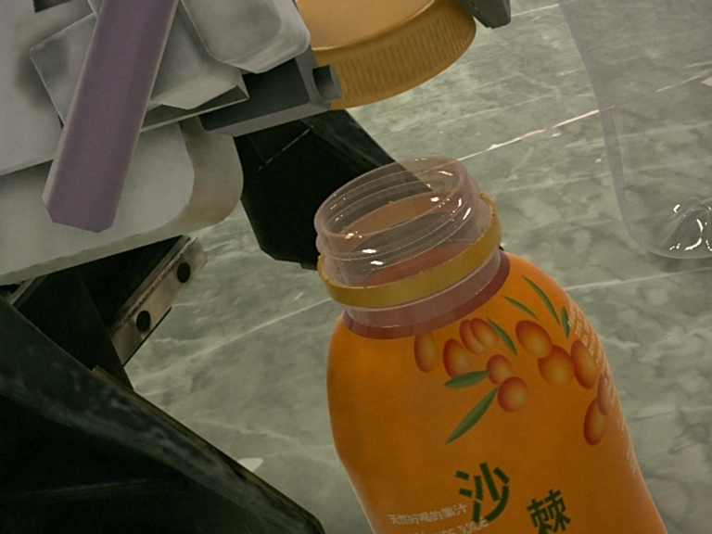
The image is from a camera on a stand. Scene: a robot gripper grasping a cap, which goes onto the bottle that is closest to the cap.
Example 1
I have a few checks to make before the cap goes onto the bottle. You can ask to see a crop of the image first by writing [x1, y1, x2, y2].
[200, 10, 620, 430]
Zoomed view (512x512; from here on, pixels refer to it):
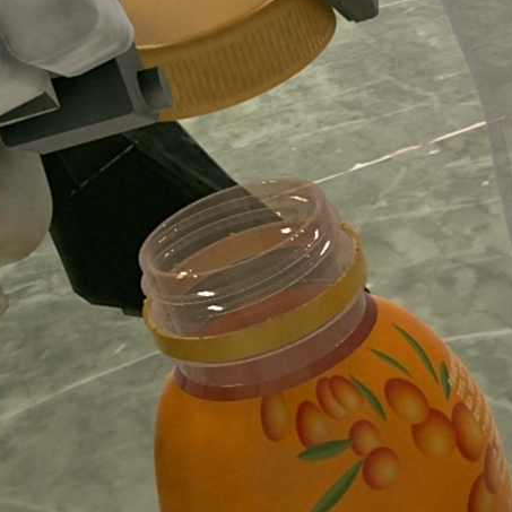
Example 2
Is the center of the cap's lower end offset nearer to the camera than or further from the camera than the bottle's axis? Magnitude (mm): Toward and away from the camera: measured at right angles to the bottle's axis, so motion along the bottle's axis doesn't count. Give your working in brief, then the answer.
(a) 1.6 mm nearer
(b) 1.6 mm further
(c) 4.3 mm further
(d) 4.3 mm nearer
Leading end at (221, 58), bottle at (230, 225)
Gap along the axis ≈ 29.7 mm
Pushed straight on, it lands at (278, 211)
Its miss has a component of 3.7 px nearer to the camera
Scale that way ≈ 2.25 px/mm
Offset = 3.7 / 2.25 = 1.6 mm
=> a
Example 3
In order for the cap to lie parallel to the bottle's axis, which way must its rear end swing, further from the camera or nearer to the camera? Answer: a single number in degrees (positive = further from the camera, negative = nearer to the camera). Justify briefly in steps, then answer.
If it were straight, the cap would be seen about 71° from end-on
It's seen about 67° from end-on
Its rear end leans 71 - 67 = 4° nearer to the camera, so its leading end points further from the camera
=> +4
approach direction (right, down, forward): [0.34, 0.84, 0.42]
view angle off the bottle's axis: 67°
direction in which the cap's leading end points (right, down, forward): [0.33, 0.81, 0.48]
